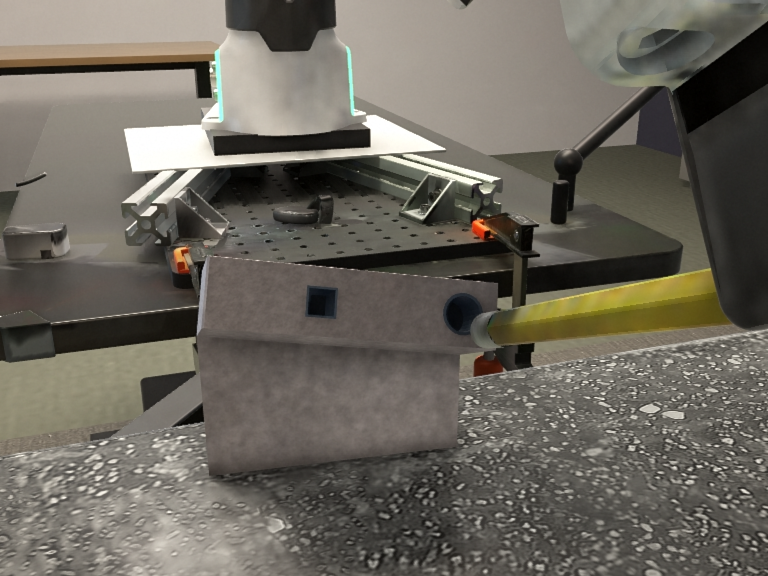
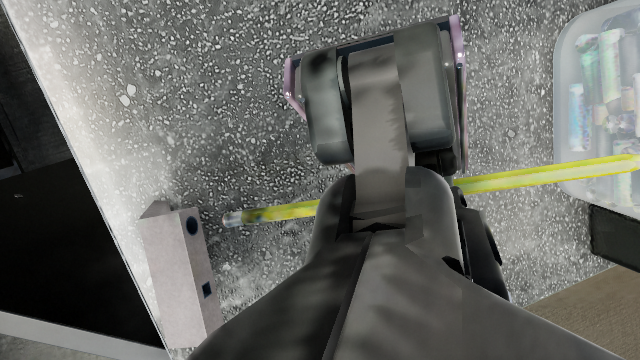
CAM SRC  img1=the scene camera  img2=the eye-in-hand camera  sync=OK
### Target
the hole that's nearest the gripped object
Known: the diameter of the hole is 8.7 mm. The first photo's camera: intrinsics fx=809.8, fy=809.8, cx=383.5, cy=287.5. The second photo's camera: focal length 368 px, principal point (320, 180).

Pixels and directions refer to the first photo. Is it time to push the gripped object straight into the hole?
No. Shift the gripped object 4.8 mm up in the image and 2.7 mm away from the camera. Then slide it straight in.
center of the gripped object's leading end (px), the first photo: (483, 331)
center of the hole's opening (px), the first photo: (463, 314)
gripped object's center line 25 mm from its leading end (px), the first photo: (530, 324)
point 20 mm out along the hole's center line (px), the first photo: (496, 305)
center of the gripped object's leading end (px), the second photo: (225, 221)
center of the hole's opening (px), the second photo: (192, 225)
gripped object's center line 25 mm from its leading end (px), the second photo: (269, 215)
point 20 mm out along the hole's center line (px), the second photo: (225, 220)
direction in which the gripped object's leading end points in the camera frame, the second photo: [-0.95, 0.15, 0.26]
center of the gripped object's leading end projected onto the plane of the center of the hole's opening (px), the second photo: (198, 225)
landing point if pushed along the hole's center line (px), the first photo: (457, 336)
